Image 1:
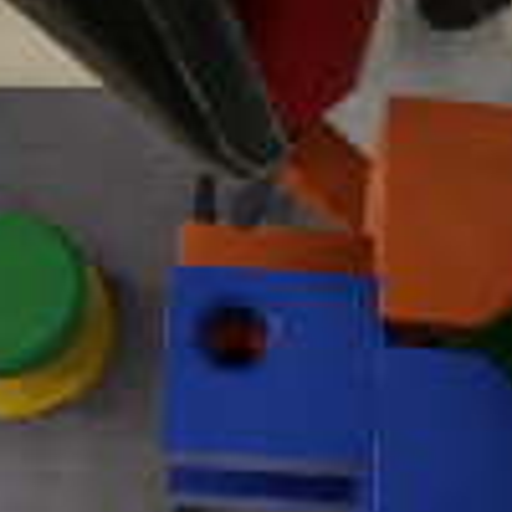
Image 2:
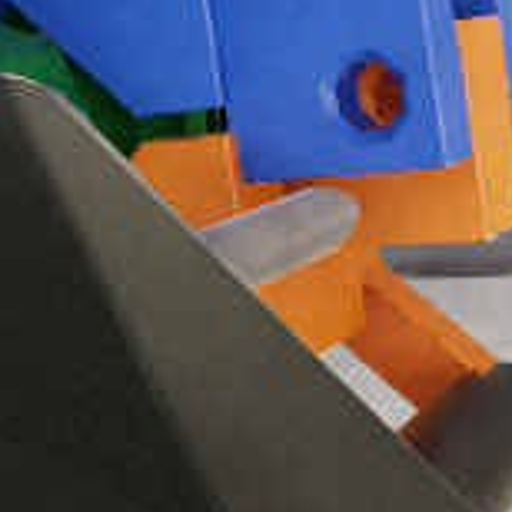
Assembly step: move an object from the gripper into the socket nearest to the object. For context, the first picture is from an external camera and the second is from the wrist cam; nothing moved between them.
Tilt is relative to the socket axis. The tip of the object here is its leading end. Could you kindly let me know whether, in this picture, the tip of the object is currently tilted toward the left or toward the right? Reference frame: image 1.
The tip is tilted toward the left.
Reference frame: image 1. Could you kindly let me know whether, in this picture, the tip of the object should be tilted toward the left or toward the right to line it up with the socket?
The tip should be tilted toward the right.
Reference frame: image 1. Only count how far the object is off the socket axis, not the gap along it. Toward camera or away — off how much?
10 mm away from the camera.
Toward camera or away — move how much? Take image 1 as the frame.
10 mm toward the camera.
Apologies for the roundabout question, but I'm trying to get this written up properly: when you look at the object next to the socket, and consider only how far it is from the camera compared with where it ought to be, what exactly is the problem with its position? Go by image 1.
It's too far from the camera
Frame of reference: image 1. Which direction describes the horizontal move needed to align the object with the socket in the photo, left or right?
Left
